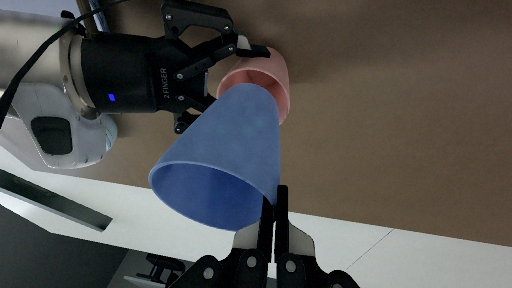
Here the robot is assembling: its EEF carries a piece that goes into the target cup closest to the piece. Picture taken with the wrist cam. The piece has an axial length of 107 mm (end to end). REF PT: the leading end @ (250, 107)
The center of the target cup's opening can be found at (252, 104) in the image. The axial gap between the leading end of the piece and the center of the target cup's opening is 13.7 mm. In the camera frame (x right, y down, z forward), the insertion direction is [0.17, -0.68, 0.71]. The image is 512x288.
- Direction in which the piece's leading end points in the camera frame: [0.21, -0.70, 0.69]
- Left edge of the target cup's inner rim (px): (218, 92)
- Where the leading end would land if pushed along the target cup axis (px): (252, 100)
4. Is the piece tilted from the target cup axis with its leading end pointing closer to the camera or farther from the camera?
Closer
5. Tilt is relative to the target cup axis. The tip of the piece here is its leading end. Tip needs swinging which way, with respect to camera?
Away from the camera.
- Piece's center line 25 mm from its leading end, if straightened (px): (245, 122)
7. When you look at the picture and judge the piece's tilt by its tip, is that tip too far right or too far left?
The tip is too far right.
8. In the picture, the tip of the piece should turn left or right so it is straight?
left
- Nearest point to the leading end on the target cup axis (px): (249, 111)
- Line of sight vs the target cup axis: 34°
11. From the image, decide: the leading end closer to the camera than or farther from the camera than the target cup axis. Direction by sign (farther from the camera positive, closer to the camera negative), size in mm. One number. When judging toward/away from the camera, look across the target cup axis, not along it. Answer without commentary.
-4.6
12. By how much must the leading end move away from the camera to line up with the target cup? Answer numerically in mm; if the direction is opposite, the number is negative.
4.6
